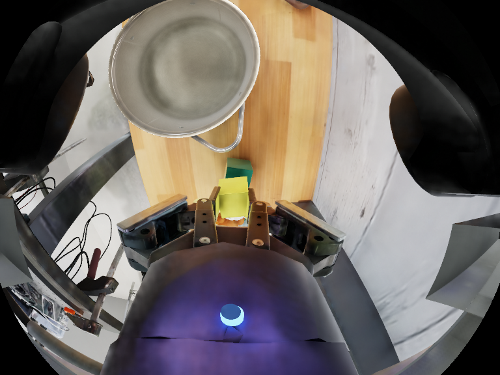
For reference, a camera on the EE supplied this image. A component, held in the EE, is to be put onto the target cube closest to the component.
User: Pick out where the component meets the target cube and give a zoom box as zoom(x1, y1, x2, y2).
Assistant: zoom(190, 140, 290, 240)
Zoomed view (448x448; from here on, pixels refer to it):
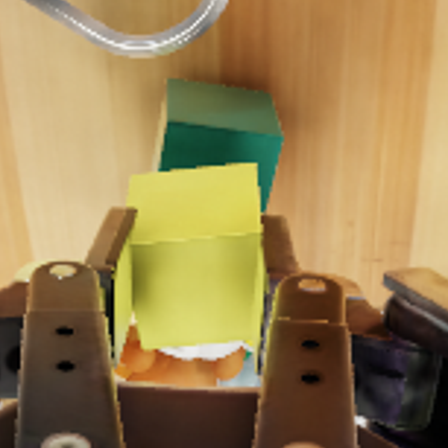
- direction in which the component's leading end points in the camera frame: [-0.05, -0.54, 0.84]
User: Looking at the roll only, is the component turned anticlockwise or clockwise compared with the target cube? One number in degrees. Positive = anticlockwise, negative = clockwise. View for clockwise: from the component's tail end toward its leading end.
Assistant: 17
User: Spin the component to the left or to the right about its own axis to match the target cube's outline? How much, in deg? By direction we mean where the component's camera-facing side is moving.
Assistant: right, 17 deg
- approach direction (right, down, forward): [-0.11, -0.52, 0.85]
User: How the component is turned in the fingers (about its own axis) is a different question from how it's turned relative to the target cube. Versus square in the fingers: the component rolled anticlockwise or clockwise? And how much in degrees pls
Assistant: anticlockwise, 10 deg
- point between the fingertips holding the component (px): (195, 245)
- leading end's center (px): (200, 219)
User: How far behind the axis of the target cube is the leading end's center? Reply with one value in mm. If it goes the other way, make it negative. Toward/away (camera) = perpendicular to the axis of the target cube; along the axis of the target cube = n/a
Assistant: 2.4
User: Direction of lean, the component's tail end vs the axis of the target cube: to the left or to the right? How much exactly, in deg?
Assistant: left, 3 deg
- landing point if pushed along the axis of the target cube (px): (198, 190)
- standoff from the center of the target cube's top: 14.1 mm
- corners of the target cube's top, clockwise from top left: (166, 120), (285, 137), (260, 236), (149, 222)
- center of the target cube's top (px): (215, 180)
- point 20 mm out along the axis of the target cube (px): (220, 222)
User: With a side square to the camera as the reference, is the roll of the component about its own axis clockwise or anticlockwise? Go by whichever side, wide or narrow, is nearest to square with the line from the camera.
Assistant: anticlockwise
